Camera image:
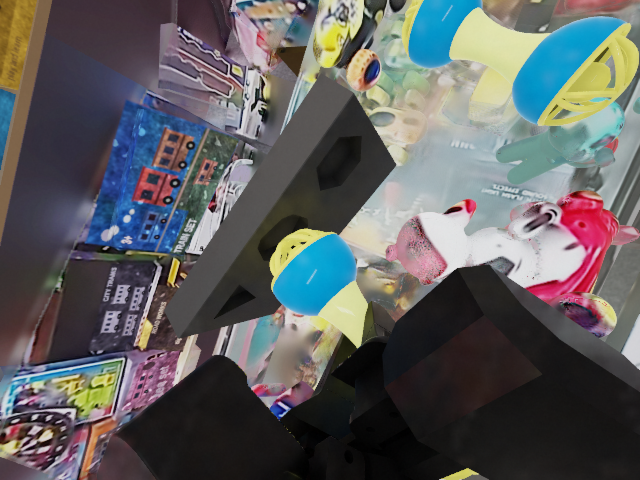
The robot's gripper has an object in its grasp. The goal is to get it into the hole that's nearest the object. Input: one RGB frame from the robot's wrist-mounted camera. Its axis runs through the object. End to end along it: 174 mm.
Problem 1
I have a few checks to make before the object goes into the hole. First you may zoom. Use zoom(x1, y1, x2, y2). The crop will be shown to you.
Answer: zoom(190, 180, 410, 400)
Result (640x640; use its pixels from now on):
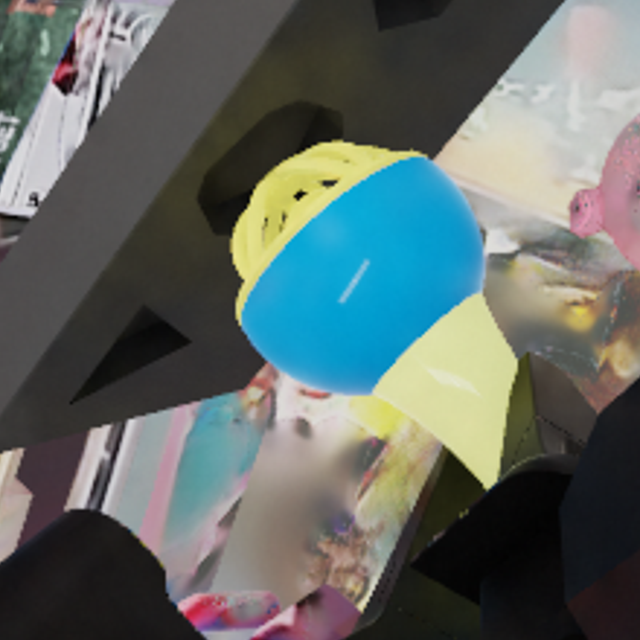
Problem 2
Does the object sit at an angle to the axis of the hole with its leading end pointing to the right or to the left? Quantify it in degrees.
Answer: 0°
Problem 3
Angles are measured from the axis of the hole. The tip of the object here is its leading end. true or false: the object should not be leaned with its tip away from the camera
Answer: false
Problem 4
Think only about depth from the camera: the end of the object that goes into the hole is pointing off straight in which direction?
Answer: Toward the camera
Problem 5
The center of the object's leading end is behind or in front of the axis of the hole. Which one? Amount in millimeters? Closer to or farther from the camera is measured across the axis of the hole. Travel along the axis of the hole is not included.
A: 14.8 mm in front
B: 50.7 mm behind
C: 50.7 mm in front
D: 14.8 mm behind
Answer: A
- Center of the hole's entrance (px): [273, 170]
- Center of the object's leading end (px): [280, 177]
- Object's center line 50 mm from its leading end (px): [406, 319]
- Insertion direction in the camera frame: [-0.64, -0.65, 0.41]
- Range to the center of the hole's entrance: 21.6 cm
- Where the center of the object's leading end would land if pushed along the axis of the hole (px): [254, 149]
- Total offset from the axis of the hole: 14.8 mm
